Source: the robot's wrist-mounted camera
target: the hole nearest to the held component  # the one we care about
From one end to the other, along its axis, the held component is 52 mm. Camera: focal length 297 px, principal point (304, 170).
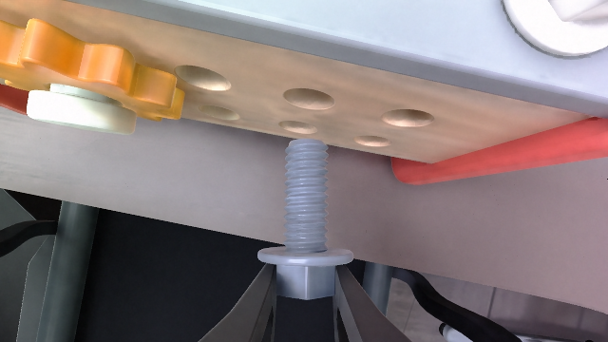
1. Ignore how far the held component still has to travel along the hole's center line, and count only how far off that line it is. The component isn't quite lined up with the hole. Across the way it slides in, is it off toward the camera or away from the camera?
away

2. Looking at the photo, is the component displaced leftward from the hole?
No

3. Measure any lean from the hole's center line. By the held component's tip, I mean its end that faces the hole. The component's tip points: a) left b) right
a

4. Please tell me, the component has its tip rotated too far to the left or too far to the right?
Too far to the left.
